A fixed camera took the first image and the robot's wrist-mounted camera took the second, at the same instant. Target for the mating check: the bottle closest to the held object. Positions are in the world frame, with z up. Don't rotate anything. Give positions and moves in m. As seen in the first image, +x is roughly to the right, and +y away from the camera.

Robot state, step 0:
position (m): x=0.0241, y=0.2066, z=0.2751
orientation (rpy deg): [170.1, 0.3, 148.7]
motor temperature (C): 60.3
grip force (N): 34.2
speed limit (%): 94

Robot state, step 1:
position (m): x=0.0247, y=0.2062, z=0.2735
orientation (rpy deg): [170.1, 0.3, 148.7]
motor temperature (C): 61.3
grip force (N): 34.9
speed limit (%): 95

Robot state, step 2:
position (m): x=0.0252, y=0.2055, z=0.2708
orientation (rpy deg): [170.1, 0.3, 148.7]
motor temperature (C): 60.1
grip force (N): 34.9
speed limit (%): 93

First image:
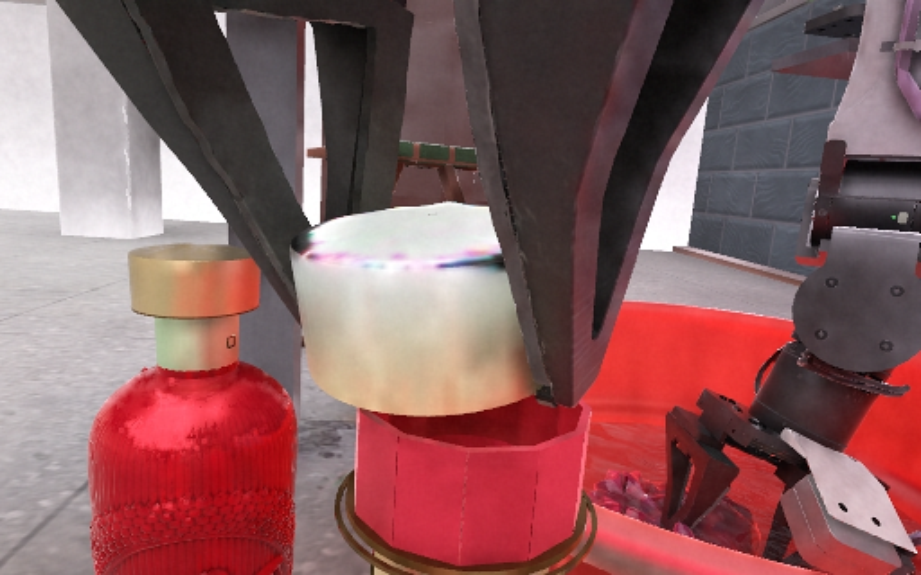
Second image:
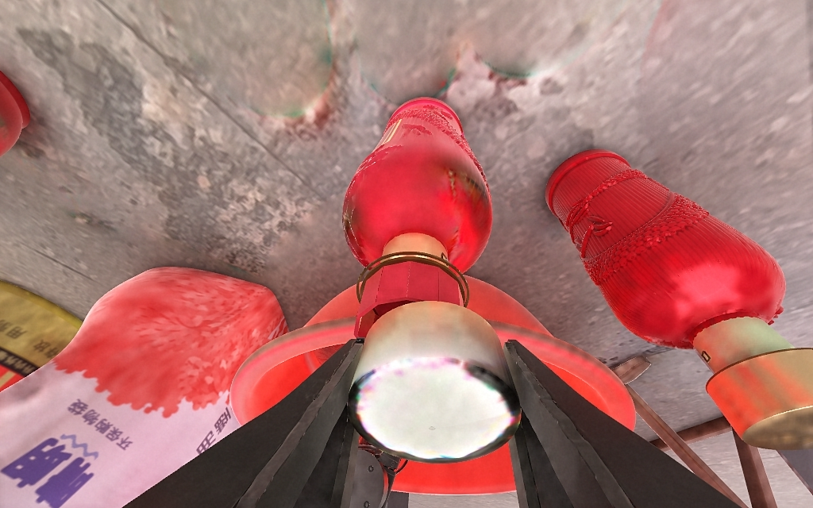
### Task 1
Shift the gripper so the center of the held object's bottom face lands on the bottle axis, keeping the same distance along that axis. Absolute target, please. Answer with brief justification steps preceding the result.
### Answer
Now at x=0.0252, y=0.2055, z=0.2708
Move by x=0.0065, y=-0.0044, z=0.0000
x: 0.0252 + 0.0065 = 0.0317
y: 0.2055 - 0.0044 = 0.2011
z: 0.2708 + 0.0000 = 0.2708
Answer: x=0.0317, y=0.2011, z=0.2708
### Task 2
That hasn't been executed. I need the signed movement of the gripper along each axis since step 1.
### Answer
x=0.0005, y=-0.0007, z=-0.0027
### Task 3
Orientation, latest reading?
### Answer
[170.1, 0.3, 148.7]
